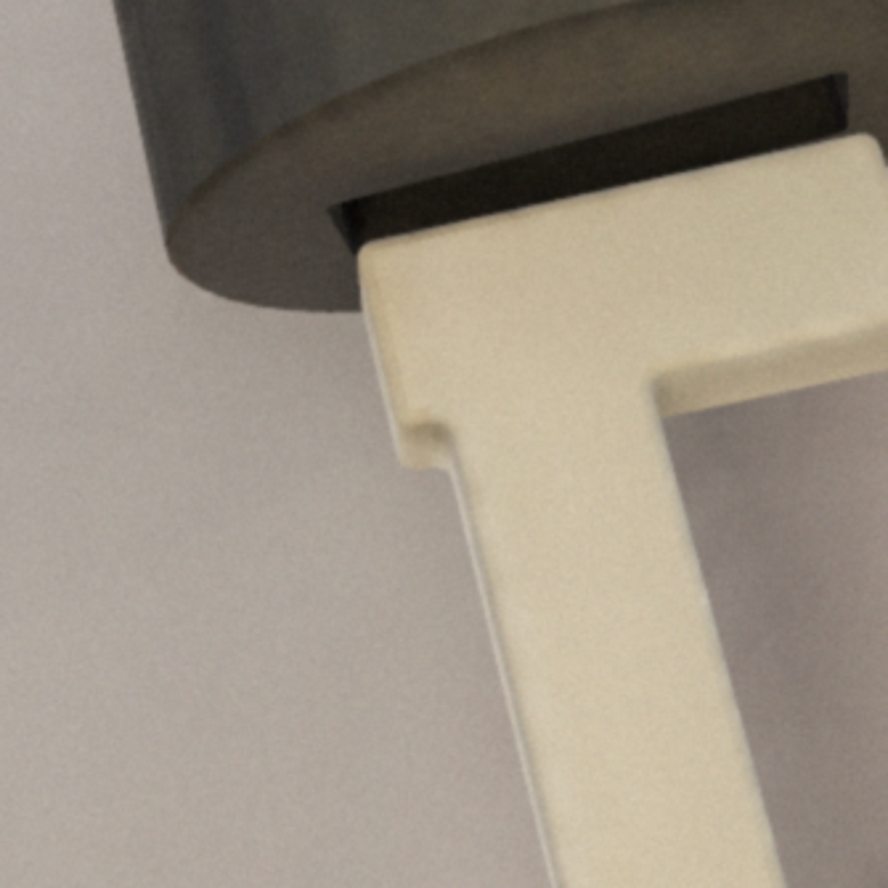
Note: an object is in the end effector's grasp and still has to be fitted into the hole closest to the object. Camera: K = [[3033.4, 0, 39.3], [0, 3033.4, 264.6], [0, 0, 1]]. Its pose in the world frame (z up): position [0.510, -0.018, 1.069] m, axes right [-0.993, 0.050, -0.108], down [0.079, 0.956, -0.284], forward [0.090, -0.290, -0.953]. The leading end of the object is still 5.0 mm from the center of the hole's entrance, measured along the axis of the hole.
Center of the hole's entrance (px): [589, 168]
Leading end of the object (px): [609, 215]
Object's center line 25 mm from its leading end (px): [686, 504]
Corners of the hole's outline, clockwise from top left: [324, 206], [848, 69], [847, 130], [354, 257]
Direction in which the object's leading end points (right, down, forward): [-0.18, -0.93, 0.33]
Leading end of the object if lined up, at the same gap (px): [604, 223]
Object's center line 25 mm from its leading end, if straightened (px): [685, 506]
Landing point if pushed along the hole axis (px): [594, 159]
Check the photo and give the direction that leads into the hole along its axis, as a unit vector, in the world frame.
[0.14, -0.99, 0.00]
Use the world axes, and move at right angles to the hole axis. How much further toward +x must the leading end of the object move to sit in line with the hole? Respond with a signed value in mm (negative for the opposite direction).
+0.2
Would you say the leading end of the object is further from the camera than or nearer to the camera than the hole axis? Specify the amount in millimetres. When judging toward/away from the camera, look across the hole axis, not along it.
Nearer, 2.0 mm
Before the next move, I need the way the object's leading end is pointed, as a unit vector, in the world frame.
[0.14, -0.99, -0.03]
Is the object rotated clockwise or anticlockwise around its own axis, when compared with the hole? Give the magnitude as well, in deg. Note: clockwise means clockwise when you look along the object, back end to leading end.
Clockwise, 7°
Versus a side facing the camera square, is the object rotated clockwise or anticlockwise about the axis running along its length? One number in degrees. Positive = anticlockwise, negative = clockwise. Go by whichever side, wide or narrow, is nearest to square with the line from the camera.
-7
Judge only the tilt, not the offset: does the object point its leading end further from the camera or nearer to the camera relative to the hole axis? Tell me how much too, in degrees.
Further, 2°
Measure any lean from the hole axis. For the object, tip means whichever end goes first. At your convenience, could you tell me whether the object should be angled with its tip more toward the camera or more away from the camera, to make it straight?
Toward
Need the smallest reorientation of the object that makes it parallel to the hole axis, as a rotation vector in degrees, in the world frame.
[-2, 0, 0]
